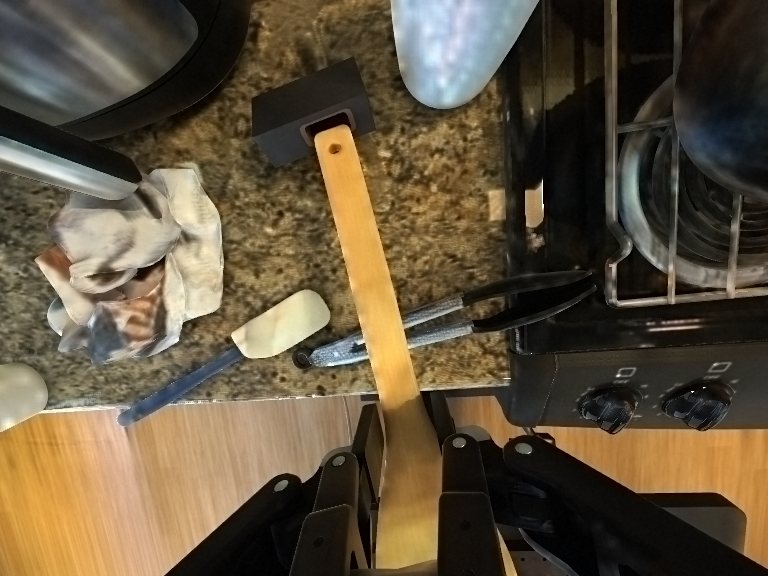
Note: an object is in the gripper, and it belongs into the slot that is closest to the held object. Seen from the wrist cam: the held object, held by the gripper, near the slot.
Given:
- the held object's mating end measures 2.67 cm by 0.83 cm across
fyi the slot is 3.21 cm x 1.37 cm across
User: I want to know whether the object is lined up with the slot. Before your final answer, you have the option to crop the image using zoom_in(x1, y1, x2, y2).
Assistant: zoom_in(240, 70, 420, 250)
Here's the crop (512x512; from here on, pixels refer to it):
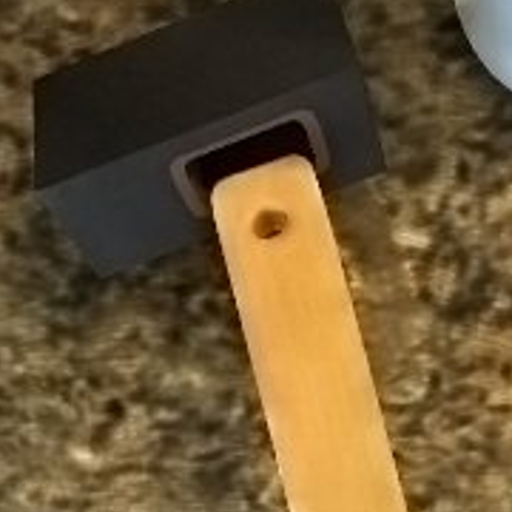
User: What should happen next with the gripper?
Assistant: Swing the object's rear end 9.4° toward the camera, pivoting on its leading end. Then slide it straight in.
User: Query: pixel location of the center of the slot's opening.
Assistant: (251, 166)
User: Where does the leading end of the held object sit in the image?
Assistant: (260, 176)
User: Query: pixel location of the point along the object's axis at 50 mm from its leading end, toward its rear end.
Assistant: (303, 340)
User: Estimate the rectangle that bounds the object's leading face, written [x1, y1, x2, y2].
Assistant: [213, 150, 306, 201]
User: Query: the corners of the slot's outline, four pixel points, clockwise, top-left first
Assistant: (179, 163), (301, 115), (319, 169), (205, 212)
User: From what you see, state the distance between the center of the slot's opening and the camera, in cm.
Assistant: 22.0 cm
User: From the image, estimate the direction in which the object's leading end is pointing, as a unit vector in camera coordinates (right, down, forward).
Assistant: [-0.25, -0.93, 0.27]
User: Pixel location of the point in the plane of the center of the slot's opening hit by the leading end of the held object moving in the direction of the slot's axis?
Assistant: (258, 166)
